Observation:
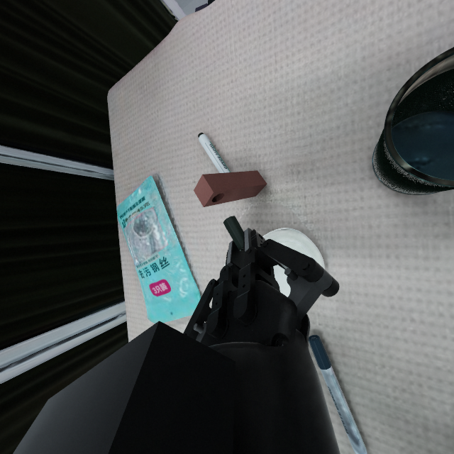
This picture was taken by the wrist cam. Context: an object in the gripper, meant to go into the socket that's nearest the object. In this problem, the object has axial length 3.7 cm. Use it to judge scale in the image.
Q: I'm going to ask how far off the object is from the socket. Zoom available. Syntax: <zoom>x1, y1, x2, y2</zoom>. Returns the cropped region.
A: <zoom>180, 160, 280, 260</zoom>
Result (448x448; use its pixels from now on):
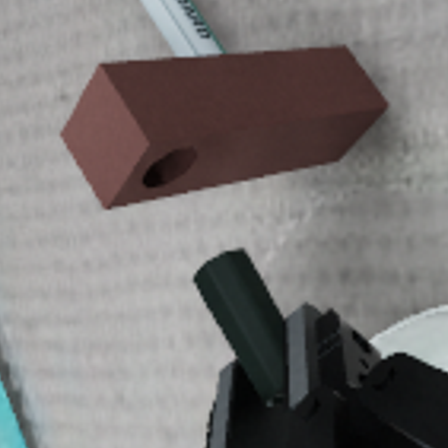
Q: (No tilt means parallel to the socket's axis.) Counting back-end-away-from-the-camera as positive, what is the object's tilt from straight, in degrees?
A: -7 degrees
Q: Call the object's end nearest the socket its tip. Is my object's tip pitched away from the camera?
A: Yes.
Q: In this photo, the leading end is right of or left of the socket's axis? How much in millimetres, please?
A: 2.6 mm left
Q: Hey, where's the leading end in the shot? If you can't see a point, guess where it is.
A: (220, 267)
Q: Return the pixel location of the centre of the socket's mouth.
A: (170, 167)
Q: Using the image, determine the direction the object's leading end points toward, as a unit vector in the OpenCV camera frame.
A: [-0.45, -0.81, 0.37]
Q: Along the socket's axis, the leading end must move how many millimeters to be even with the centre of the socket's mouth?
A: 31.2 mm
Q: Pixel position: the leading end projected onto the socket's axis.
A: (230, 264)
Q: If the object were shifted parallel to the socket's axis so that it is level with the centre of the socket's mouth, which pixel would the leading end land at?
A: (159, 169)
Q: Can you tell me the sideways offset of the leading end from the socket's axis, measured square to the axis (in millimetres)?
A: 3.9
